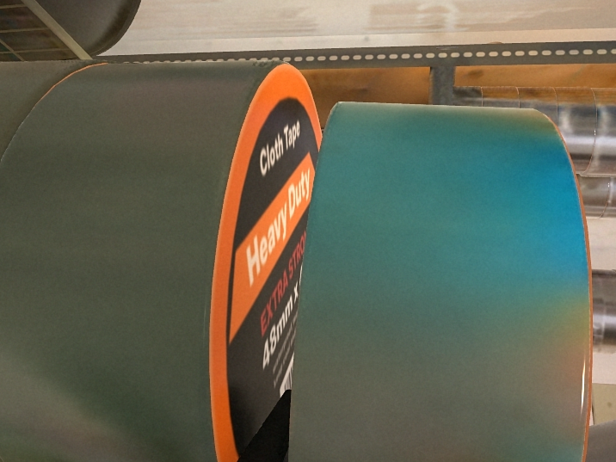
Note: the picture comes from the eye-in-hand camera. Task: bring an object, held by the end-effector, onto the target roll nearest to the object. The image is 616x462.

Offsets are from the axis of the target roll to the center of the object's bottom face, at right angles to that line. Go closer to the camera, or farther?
Closer.
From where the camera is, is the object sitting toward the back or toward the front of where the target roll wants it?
back
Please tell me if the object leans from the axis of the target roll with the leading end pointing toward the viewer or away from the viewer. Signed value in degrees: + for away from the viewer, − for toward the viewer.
-5
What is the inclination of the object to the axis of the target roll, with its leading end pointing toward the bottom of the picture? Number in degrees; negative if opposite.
-1
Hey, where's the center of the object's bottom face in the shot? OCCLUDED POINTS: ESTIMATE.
x=324, y=322
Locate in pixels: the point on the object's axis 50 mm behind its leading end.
x=502, y=339
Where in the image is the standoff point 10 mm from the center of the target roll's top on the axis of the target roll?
x=326, y=288
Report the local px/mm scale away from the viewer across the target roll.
0.8
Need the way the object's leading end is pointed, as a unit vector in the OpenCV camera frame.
[-0.99, -0.07, 0.13]
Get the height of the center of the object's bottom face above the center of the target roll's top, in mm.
9.0 mm
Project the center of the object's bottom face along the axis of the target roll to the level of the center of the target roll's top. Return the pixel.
x=294, y=320
